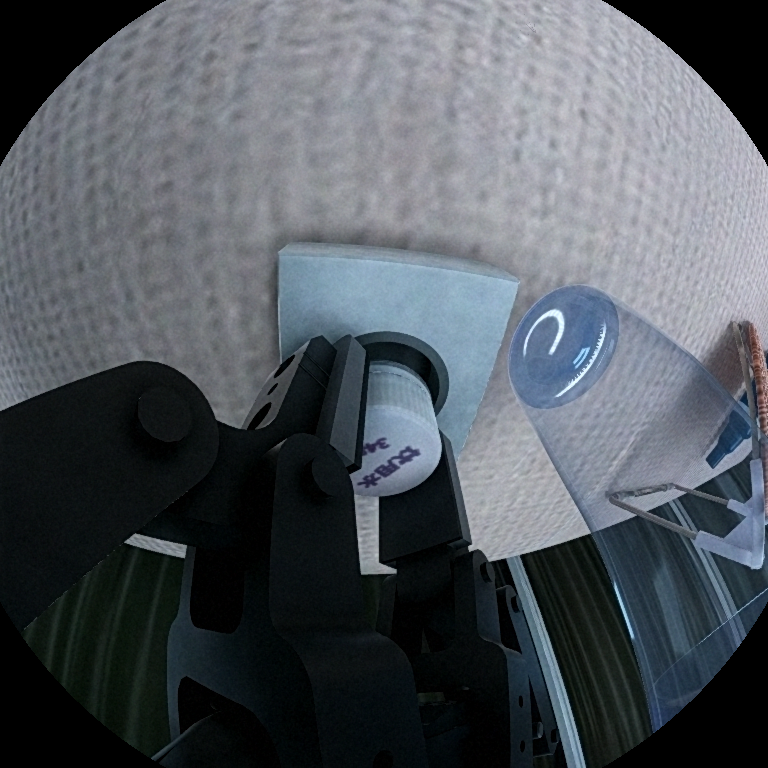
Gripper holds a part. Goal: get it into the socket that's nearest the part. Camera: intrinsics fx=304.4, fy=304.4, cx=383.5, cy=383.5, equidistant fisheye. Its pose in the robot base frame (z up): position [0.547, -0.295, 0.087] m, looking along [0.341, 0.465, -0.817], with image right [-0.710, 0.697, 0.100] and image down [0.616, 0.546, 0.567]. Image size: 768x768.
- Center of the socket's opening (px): (382, 394)
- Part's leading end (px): (375, 409)
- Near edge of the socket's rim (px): (375, 342)
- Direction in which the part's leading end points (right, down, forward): [-0.05, -0.54, 0.84]
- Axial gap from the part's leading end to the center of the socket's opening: 4 mm
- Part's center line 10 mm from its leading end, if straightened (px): (378, 434)
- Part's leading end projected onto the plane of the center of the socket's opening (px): (374, 400)
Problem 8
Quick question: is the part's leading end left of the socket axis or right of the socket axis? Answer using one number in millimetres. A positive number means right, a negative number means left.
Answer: -2
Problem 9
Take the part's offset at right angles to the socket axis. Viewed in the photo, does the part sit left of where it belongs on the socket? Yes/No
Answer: Yes
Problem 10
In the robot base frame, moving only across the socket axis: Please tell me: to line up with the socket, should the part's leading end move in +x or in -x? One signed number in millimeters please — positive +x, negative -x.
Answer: -3
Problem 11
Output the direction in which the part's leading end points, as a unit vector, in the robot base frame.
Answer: [-0.01, 0.06, -1.00]
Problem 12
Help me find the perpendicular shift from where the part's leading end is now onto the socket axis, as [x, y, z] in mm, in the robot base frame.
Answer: [-3.0, 0.1, 0.0]
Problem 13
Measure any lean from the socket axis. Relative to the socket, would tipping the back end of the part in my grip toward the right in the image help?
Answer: Yes
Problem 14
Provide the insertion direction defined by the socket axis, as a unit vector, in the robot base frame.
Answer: [0.00, 0.00, -1.00]
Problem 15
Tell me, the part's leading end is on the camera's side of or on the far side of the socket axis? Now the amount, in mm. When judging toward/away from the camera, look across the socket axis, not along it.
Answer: 2 mm to the far side
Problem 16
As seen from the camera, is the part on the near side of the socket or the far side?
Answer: far
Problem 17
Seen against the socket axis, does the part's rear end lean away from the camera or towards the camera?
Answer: Towards
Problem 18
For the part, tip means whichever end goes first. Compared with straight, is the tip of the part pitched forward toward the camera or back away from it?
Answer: The tip is pitched back away from the camera.
